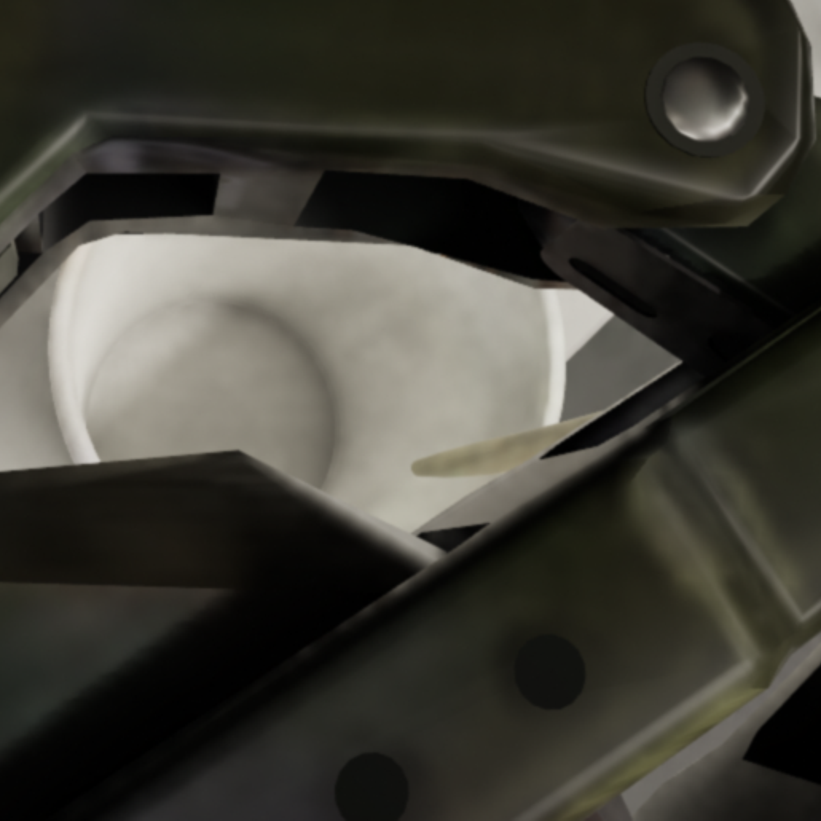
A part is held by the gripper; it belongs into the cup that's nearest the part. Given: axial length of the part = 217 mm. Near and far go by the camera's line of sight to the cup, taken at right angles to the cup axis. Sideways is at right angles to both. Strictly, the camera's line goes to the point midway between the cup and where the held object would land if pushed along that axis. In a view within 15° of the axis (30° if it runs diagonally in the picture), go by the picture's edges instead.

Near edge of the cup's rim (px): [98, 463]
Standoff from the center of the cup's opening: 1 mm
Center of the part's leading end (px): [418, 468]
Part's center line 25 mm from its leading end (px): [463, 453]
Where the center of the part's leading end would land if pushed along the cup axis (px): [417, 469]

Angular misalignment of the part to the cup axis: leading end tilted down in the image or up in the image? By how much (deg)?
Up, 1°

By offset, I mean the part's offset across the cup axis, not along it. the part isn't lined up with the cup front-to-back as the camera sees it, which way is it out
back, away from the camera
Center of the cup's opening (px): [316, 341]
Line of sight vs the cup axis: 16°
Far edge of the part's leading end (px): [425, 464]
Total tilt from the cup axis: 1°
